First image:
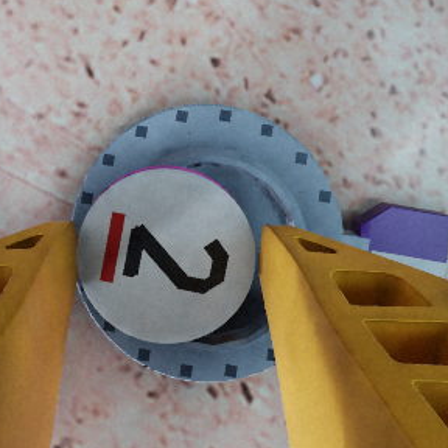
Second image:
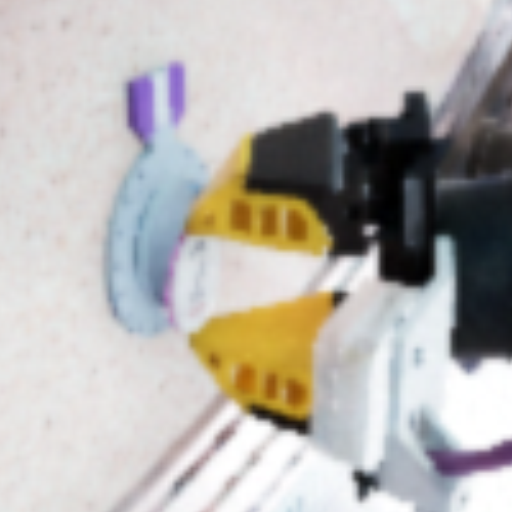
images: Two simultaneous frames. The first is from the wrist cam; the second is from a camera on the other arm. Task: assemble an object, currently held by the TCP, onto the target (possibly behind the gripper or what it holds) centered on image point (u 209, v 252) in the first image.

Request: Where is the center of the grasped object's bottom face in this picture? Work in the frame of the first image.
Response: (165, 250)
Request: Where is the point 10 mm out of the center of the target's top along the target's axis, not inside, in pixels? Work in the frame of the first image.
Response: (215, 269)
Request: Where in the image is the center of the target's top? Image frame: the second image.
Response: (181, 244)
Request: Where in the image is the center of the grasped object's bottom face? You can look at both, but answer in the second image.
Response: (190, 276)
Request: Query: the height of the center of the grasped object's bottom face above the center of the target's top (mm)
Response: 5.1
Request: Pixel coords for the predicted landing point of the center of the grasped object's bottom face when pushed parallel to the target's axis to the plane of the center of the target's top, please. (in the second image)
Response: (180, 273)
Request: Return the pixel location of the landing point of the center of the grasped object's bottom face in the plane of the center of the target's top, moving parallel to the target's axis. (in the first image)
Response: (165, 242)
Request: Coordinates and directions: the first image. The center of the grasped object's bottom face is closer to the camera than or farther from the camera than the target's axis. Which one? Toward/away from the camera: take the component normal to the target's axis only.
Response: closer
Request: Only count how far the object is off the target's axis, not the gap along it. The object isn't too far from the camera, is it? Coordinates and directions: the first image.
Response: No, it isn't.
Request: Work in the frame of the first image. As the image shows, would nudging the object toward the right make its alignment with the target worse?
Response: No
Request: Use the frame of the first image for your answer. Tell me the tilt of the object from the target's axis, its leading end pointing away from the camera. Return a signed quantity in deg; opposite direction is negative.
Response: -6
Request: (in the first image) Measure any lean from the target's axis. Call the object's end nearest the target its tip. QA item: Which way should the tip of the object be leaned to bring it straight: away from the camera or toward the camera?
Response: The tip should be leaned 6° away from the camera.
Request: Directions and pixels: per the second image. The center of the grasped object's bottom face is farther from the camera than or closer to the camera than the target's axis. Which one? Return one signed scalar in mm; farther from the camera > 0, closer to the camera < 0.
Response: 4.0
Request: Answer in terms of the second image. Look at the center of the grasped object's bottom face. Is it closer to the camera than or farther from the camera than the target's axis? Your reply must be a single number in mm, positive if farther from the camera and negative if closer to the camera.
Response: 4.0
